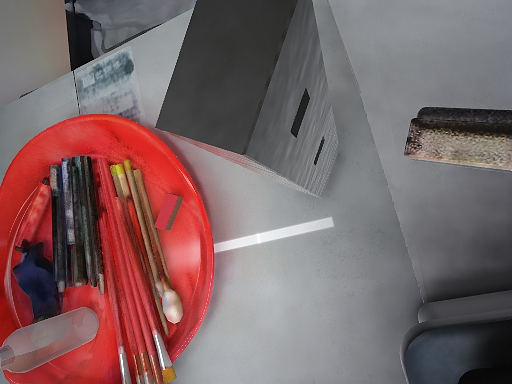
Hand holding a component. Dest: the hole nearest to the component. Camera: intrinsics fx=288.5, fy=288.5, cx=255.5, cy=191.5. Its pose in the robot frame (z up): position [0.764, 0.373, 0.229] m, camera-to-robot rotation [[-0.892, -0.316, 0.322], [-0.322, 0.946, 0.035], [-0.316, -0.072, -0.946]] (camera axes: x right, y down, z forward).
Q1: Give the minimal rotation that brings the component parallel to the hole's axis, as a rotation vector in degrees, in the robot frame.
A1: [0, -9, -7]
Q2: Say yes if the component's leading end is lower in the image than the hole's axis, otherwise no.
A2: No
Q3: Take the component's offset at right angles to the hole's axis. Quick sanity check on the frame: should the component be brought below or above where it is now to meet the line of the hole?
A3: Below
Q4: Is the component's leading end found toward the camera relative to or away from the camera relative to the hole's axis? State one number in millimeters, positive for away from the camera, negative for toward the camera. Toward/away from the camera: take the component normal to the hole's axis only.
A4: -2
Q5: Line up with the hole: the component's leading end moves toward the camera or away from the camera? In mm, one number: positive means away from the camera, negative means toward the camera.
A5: 2
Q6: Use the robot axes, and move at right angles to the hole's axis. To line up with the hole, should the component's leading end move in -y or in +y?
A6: +y
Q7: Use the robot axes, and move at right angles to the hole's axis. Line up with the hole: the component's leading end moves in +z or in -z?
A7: -z
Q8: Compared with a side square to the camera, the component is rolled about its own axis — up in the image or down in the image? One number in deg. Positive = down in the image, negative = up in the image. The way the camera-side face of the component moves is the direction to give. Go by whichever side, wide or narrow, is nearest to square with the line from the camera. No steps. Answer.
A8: -15
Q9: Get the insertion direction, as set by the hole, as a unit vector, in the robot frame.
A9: [1.00, 0.00, 0.00]
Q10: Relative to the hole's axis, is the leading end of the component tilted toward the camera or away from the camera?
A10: Away
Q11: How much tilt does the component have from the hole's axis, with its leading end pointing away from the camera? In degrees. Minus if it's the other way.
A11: 7
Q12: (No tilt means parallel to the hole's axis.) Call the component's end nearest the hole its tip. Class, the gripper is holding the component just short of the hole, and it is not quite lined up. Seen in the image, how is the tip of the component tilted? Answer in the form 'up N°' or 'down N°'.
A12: down 9°
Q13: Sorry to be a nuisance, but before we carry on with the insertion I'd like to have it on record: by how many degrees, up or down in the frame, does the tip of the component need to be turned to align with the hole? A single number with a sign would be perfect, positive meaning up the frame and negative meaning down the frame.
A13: +9°
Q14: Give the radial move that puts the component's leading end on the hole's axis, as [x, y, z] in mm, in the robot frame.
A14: [0.0, 0.9, -1.9]
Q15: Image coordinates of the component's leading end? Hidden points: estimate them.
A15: [408, 135]
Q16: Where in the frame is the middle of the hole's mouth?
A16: [300, 114]
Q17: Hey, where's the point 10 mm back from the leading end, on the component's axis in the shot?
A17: [450, 138]
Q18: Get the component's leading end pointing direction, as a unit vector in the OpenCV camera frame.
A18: [-0.87, -0.19, 0.46]
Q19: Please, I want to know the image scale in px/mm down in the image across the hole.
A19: 3.3
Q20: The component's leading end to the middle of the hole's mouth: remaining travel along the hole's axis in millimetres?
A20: 32 mm
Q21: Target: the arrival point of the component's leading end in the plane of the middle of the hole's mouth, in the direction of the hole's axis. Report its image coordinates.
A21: [300, 109]
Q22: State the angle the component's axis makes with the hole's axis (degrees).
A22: 11
